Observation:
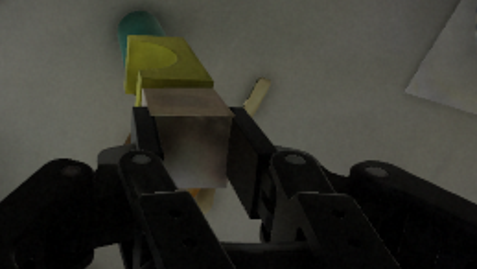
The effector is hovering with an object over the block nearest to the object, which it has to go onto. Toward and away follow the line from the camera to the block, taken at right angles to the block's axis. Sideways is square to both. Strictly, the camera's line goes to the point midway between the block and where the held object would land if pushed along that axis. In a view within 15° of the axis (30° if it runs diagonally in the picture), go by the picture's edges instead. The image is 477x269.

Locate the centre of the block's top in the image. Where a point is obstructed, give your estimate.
[173, 112]
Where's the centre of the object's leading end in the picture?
[175, 121]
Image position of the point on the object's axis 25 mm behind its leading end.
[188, 148]
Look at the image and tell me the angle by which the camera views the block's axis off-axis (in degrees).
28°
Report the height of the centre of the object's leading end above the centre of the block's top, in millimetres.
4.6 mm
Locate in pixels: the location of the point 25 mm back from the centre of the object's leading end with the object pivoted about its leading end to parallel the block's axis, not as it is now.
[188, 153]
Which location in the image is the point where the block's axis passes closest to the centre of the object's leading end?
[175, 117]
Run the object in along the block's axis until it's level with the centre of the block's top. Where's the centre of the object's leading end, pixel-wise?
[173, 116]
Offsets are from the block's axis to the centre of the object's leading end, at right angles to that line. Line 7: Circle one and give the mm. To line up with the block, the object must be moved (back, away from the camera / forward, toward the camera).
Forward, toward the camera, 1.5 mm
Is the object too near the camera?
No
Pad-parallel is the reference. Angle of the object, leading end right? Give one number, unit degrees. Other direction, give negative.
-1
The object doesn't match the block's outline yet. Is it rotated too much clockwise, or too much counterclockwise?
It's rotated too much counterclockwise.
